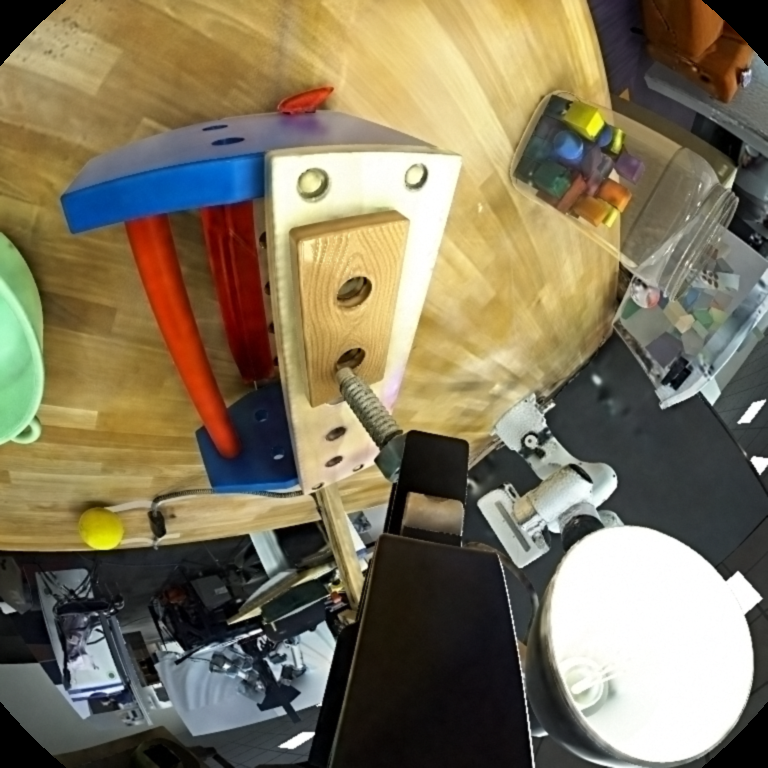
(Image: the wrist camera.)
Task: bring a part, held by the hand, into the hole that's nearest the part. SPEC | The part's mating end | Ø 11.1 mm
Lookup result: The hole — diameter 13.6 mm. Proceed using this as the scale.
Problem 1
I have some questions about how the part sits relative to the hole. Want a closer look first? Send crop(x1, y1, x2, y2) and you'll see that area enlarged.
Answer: crop(310, 330, 430, 450)
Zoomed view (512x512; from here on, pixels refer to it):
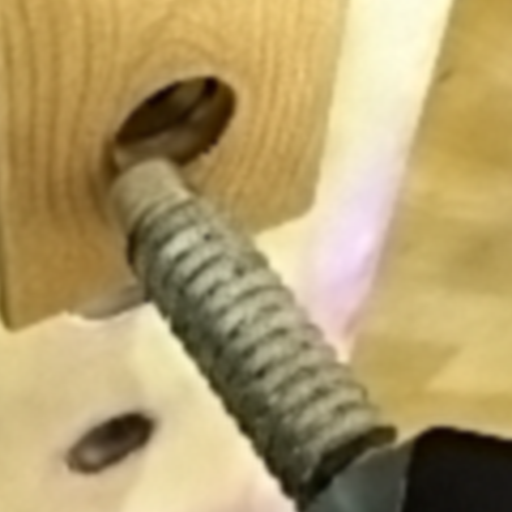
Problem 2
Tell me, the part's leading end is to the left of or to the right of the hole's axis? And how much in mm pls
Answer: Left, 6.0 mm
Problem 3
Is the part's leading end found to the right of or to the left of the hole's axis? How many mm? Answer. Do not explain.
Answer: Left, 6.0 mm
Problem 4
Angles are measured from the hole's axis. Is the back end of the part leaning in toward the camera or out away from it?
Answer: toward
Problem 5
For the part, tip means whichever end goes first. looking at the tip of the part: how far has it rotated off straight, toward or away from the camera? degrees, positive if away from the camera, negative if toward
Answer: +2°
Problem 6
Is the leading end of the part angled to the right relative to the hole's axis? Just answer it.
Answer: No
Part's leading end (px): (140, 184)
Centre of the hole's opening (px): (175, 129)
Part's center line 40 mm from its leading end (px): (359, 490)
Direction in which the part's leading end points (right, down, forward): [-0.53, -0.68, 0.50]
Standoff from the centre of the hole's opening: 2.9 mm
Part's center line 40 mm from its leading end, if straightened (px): (347, 504)
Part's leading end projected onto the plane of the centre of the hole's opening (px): (127, 163)
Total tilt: 3°
